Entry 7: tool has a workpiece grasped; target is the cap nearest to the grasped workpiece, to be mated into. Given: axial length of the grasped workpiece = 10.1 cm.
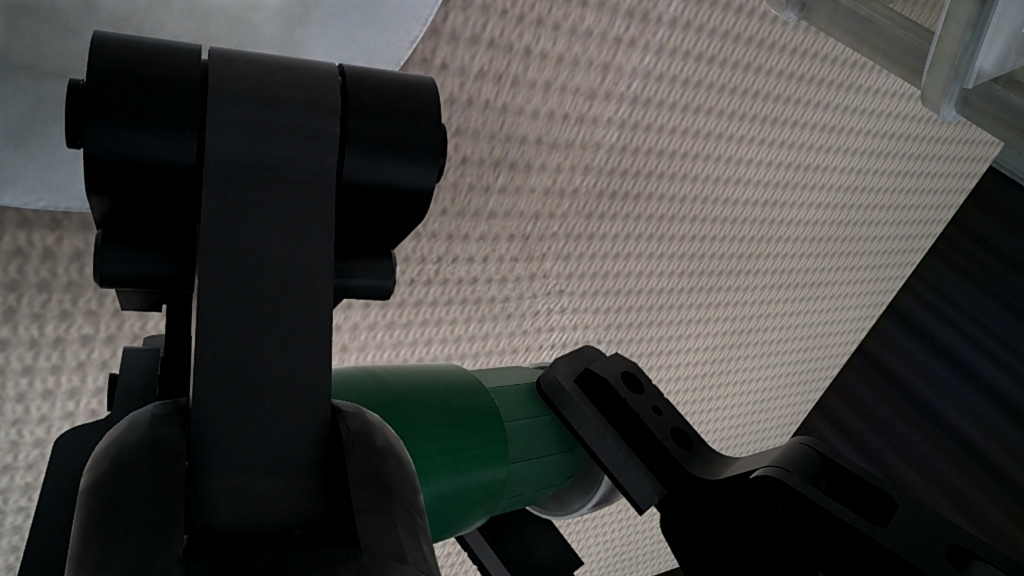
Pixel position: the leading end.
(541, 430)

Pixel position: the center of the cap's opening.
(547, 441)

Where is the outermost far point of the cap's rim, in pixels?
(498, 450)

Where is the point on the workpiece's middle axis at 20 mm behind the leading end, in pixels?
(484, 440)

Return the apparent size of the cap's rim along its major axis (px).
142

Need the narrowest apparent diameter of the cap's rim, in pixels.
104

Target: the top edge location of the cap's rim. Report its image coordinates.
(534, 371)

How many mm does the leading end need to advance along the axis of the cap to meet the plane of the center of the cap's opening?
1.7 mm

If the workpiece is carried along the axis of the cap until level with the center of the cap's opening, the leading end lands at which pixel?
(545, 429)

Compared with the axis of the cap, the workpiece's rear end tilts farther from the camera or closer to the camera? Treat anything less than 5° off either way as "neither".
neither

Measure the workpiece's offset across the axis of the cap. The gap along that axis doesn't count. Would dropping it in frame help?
Yes

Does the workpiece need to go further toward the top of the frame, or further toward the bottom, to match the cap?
Further toward the bottom
